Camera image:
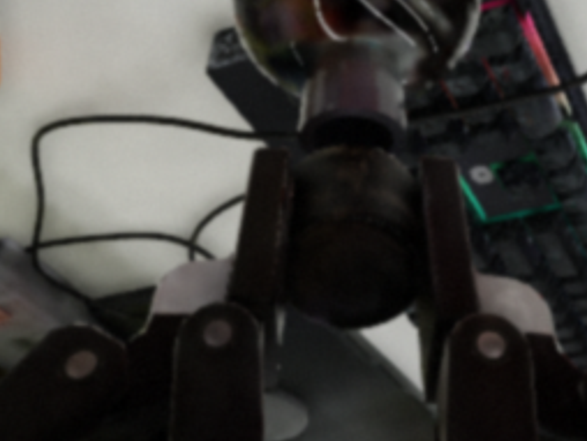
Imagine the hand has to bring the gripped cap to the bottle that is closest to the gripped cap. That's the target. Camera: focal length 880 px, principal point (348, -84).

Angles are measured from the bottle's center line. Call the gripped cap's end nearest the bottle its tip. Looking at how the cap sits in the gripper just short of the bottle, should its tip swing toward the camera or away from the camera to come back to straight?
Its tip should swing 21° toward the camera.
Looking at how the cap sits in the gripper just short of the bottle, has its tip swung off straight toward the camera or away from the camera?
Its tip has swung 21° away from the camera.
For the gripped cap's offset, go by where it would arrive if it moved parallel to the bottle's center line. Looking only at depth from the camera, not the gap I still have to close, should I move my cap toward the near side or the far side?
Toward the near side.
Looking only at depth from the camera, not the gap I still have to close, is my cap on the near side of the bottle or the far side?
It's on the far side.
